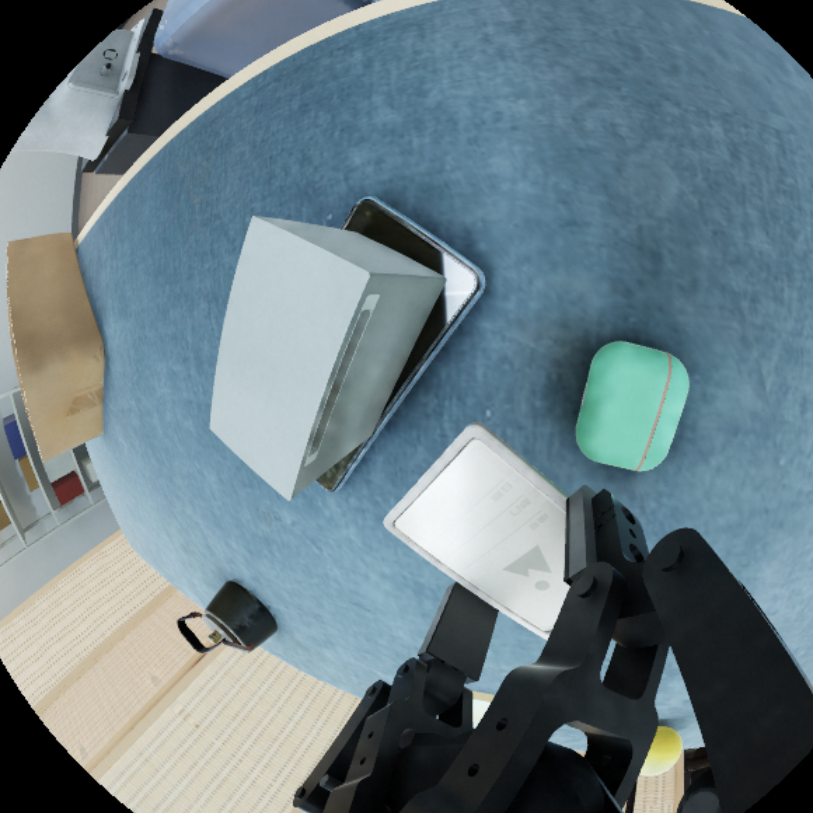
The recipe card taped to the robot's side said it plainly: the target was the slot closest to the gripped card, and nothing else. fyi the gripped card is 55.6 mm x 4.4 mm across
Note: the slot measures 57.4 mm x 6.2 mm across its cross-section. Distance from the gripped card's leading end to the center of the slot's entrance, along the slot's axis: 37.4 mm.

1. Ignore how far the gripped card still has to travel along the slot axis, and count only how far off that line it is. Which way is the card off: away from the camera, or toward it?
away

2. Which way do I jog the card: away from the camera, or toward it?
toward

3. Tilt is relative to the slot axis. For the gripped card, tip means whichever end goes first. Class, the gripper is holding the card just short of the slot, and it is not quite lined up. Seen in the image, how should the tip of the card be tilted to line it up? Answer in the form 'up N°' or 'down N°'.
down 5°

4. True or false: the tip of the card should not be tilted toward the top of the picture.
True

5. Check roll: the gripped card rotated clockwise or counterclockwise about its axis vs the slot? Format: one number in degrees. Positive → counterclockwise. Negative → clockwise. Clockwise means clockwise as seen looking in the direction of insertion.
-1

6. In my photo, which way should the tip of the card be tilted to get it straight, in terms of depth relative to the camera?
Away from the camera

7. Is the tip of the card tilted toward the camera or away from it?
toward

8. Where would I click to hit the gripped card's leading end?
(421, 477)

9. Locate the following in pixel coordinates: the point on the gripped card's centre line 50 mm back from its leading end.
(533, 564)

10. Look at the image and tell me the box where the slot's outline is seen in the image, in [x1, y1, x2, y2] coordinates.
[307, 308, 373, 458]

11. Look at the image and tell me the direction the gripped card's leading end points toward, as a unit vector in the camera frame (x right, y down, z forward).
[-0.77, -0.64, 0.02]

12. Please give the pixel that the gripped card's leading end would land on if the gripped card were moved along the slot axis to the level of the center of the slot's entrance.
(331, 414)
